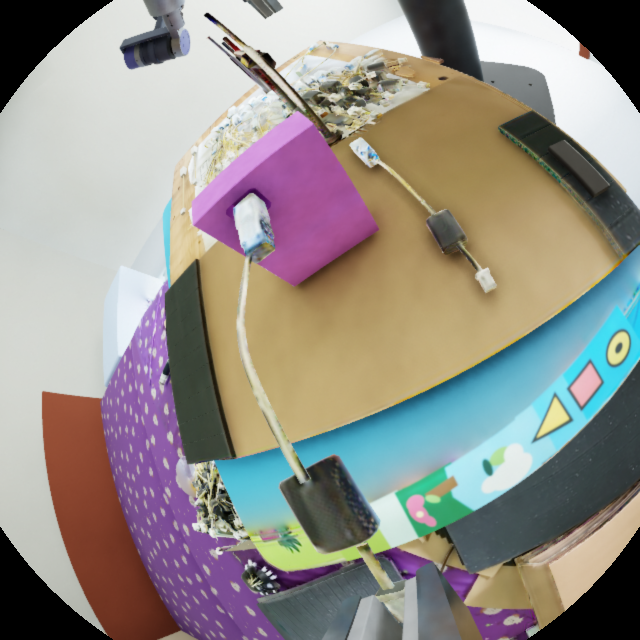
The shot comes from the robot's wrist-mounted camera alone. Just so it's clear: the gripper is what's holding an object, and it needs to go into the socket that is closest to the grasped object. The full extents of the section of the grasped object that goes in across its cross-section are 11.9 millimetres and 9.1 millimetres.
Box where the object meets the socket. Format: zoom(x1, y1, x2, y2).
zoom(160, 130, 330, 300)
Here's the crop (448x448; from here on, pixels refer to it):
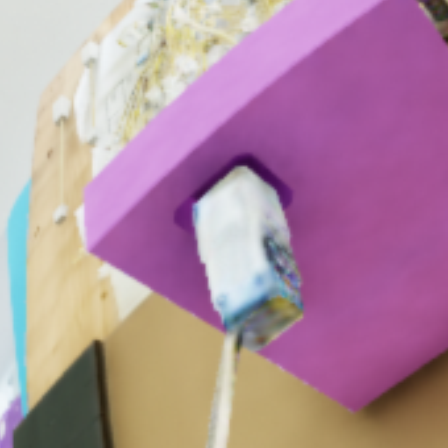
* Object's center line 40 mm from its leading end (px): (288, 379)
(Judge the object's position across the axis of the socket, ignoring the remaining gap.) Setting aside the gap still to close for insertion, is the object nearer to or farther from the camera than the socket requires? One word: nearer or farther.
nearer
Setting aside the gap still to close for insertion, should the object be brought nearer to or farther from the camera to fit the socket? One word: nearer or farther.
farther
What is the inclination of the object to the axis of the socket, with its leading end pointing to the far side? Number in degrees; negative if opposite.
+1
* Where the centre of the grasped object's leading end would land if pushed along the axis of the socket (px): (226, 180)
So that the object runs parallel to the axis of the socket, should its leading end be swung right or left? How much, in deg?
Left, 1°
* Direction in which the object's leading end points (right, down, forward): [-0.34, -0.82, 0.45]
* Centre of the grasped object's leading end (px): (233, 198)
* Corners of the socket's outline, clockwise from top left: (166, 217), (244, 148), (299, 196), (225, 258)
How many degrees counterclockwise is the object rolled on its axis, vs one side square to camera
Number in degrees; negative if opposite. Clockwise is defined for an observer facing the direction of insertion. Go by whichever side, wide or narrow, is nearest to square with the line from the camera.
+30
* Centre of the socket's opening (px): (233, 206)
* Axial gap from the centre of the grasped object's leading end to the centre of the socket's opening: 6 mm
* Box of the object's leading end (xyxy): [187, 159, 277, 235]
